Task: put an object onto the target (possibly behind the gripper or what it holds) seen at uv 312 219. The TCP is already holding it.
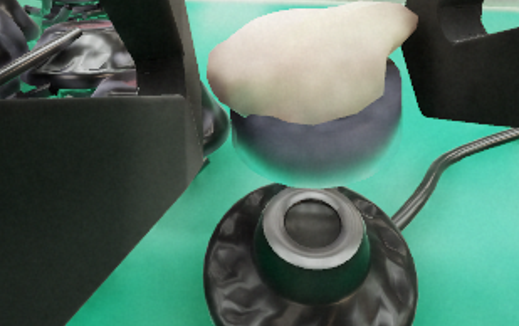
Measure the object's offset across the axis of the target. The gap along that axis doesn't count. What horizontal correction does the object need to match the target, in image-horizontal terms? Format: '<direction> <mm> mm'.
right 1 mm

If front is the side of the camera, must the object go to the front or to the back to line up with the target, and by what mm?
To the back, 2 mm.

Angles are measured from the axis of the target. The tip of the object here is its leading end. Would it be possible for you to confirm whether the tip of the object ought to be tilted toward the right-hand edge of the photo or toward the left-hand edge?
It ought to be tilted toward the left-hand edge.

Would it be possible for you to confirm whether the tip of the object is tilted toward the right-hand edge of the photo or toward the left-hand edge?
It is tilted toward the right-hand edge.

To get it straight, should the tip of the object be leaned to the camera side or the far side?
Lean it 3° to the far side.

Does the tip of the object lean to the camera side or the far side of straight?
It leans to the camera side, by 3°.

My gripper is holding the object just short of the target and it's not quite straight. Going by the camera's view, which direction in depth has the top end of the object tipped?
Away from the camera
